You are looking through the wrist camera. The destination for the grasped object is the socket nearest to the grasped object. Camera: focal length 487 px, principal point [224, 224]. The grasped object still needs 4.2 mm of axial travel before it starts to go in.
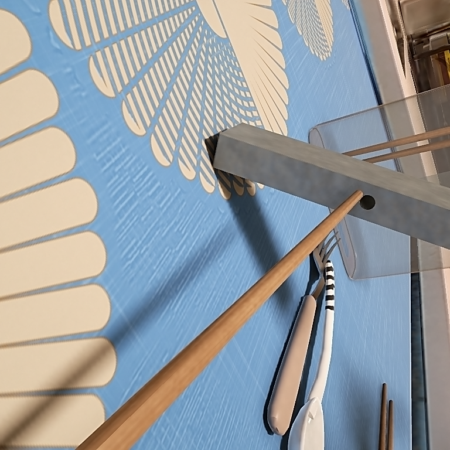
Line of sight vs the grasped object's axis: 27°
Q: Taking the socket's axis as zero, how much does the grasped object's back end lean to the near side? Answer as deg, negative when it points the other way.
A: -7
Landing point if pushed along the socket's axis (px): [360, 190]
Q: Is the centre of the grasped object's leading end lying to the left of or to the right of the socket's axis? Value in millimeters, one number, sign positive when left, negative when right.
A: 4.6
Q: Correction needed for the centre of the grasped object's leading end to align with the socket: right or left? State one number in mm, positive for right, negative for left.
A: 4.6
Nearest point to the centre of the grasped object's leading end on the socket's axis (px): [366, 205]
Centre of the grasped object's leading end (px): [359, 193]
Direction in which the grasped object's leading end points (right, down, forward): [0.54, -0.38, 0.76]
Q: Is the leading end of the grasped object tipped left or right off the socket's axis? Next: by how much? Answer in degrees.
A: 9° right
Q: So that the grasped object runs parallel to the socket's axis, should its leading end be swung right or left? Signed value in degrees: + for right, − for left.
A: -9
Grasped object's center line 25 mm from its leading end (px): [338, 214]
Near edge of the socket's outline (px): [370, 195]
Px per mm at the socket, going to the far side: 2.2
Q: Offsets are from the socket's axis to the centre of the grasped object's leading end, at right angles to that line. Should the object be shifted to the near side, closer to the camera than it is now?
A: No
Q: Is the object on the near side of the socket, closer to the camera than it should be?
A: Yes
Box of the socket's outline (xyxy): [359, 195, 375, 209]
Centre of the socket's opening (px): [367, 202]
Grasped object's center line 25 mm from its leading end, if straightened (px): [350, 212]
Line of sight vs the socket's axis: 19°
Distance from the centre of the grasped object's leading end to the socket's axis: 6.1 mm
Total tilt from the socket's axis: 11°
